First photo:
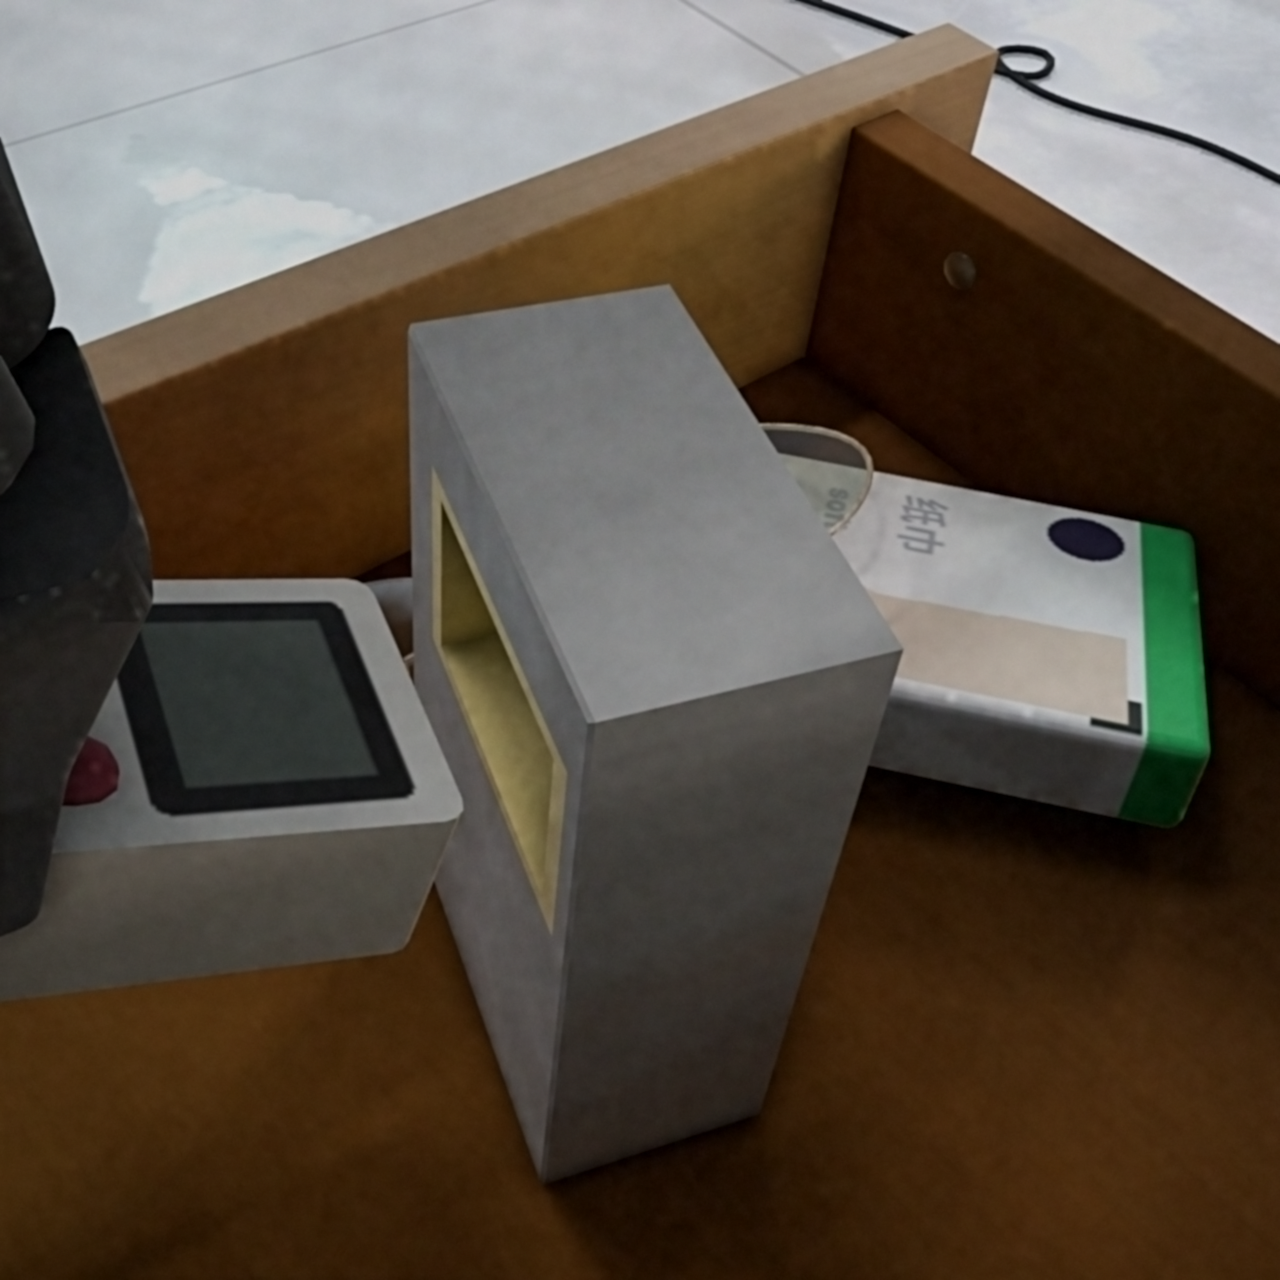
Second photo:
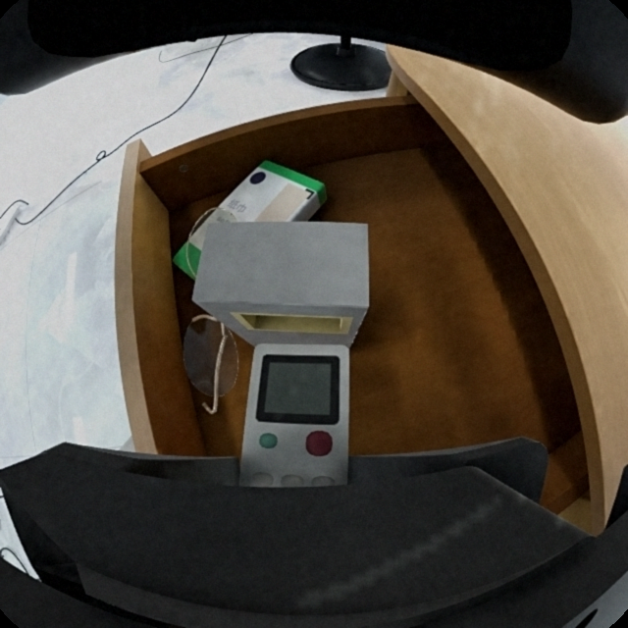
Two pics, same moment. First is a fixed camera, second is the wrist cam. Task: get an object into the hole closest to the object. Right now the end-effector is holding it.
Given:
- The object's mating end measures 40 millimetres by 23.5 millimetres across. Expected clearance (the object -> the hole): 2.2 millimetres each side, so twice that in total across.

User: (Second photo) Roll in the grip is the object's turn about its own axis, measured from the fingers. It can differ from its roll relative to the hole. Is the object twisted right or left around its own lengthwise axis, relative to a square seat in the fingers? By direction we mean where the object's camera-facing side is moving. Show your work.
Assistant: Across its leading end, its midline runs from (261, 354) to (346, 356)
Square in the fingers, that would run from (261, 352) to (346, 358)
So it's rolled about 7° left
=> Left

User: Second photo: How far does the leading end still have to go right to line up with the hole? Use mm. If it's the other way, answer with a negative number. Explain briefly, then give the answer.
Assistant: Leading end at (303, 356), hole at (293, 324)
Gap along the axis ≈ 14.5 mm
Pushed straight in, it lands at (305, 325)
Its miss has a component of 12.0 px right
Scale that way ≈ 2.15 px/mm
Offset = 12.0 / 2.15 = 5.6 mm
=> -5.6

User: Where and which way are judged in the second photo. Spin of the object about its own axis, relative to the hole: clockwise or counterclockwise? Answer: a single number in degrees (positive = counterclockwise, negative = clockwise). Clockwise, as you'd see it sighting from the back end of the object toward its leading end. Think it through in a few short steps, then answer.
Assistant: Across its leading end, its midline runs from (261, 354) to (346, 356)
Matched to the hole, that would run from (261, 354) to (346, 357)
So it's rolled about 1° counterclockwise
=> 1

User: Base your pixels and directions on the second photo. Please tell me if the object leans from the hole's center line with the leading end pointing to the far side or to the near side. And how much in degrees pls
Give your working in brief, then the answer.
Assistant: If it were straight, the object would be seen about 82° from end-on
It's seen about 66° from end-on
Its back end leans 82 - 66 = 16° to the near side, so its leading end points to the far side
=> 16° to the far side

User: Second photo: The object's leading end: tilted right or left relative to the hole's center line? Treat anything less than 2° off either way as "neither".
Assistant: neither

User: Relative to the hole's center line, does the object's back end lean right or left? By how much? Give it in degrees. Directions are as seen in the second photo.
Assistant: 0°

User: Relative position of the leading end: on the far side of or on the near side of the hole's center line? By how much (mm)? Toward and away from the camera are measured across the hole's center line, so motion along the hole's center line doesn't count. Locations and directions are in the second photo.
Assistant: 0.3 mm to the far side
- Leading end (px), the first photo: (391, 759)
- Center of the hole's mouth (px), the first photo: (490, 696)
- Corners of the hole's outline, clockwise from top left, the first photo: (441, 500), (553, 759), (542, 898), (441, 645)
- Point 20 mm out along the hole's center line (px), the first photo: (335, 731)
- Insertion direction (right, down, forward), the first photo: [0.93, -0.21, 0.31]
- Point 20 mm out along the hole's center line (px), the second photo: (290, 367)
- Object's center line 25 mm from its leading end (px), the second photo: (300, 409)
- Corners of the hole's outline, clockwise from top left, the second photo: (239, 314), (342, 318), (340, 332), (254, 328)
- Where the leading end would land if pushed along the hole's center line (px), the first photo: (504, 732)

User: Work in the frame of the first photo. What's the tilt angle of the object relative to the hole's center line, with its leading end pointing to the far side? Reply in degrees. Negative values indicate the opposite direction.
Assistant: 14

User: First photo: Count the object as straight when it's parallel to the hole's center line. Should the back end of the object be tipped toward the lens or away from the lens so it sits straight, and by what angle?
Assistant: Away from the lens, 14°
